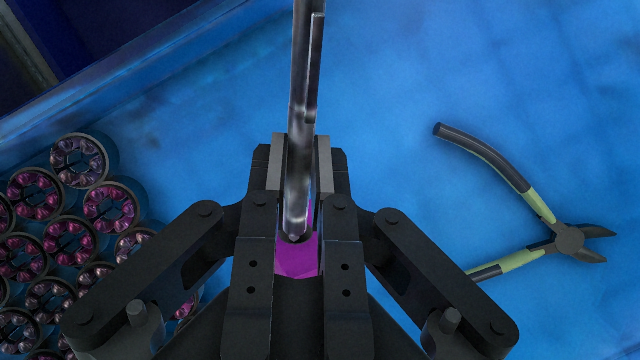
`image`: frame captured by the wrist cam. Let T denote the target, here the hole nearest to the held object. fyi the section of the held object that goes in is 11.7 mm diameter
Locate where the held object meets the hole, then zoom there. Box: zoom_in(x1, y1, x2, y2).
zoom_in(230, 170, 360, 300)
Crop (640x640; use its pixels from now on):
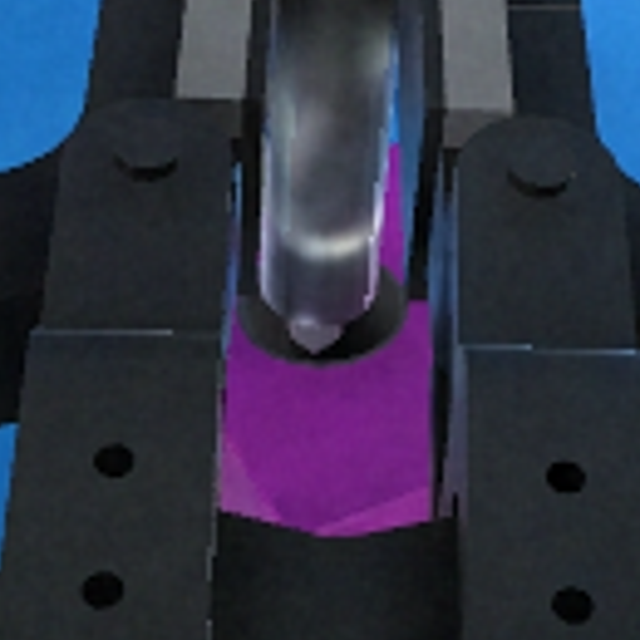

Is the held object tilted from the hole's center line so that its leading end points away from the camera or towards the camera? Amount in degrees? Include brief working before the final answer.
Leading end at [313, 349]
30 mm back along its center line: [327, 143]
If it were straight, that would be at [308, 127]
The difference has a component of 15.9 px towards the camera
At about 6.56 px/mm, that's 15.9 / 6.56 = 2.4 mm
Its rear end leans asin(2.4 / 30) = 5° that way, so its leading end points away from the camera
Answer: away, 5 deg

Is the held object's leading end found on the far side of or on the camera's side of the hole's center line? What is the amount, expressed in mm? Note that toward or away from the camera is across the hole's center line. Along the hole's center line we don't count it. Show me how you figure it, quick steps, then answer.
Leading end at [313, 349], hole at [322, 306]
Gap along the axis ≈ 1.8 mm
Pushed straight in, it lands at [313, 361]
Its miss has a component of 55.4 px towards the camera
Scale that way ≈ 6.57 px/mm
Offset = 55.4 / 6.57 = 8.4 mm
Answer: camera's side, 8.4 mm

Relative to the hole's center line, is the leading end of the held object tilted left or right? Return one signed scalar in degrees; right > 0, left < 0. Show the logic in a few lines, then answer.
Leading end at [313, 349]
30 mm back along its center line: [327, 143]
If it were straight, that would be at [308, 127]
The difference has a component of 18.7 px right
At about 10.38 px/mm, that's 18.7 / 10.38 = 1.8 mm
Its rear end leans asin(1.8 / 30) = 3° that way, so its leading end points left
Answer: -3
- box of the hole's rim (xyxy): [243, 253, 400, 362]
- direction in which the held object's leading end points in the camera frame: [-0.08, 0.75, 0.66]
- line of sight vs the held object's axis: 41 deg
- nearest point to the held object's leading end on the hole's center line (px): [322, 294]
